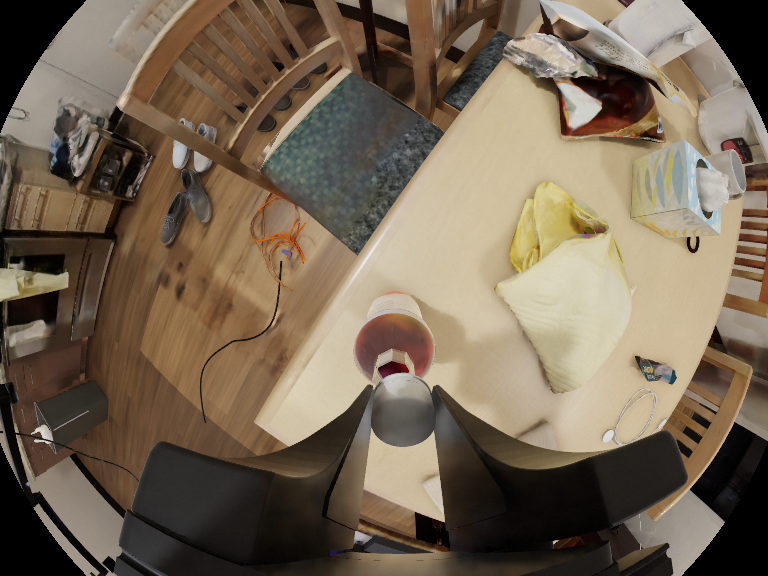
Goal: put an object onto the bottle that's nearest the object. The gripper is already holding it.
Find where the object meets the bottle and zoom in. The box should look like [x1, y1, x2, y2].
[360, 320, 470, 430]
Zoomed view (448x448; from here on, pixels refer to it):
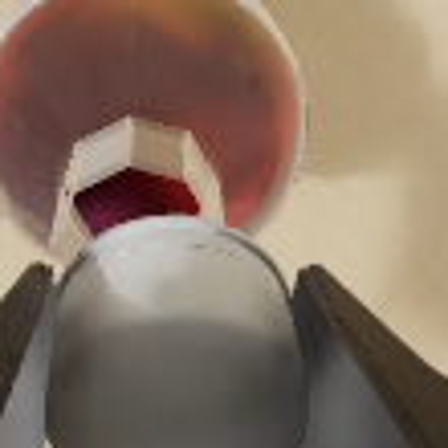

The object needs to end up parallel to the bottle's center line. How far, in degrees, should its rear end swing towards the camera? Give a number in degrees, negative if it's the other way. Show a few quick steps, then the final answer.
Leading end at [171, 320]
20 mm back along its center line: [174, 408]
If it were straight, that would be at [173, 398]
The difference has a component of 10.3 px away from the camera
At about 7.14 px/mm, that's 10.3 / 7.14 = 1.4 mm
Its rear end leans asin(1.4 / 20) = 4° that way, so its leading end points towards the camera
=> 4

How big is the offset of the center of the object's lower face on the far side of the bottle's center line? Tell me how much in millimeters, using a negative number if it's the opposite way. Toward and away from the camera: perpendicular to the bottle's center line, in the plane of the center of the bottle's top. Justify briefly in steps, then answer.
Leading end at [171, 320], bottle at [136, 237]
Gap along the axis ≈ 21.9 mm
Pushed straight on, it lands at [169, 253]
Its miss has a component of 15.3 px away from the camera
Scale that way ≈ 6.08 px/mm
Offset = 15.3 / 6.08 = 2.5 mm
=> 2.5

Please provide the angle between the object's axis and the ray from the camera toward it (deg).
32°
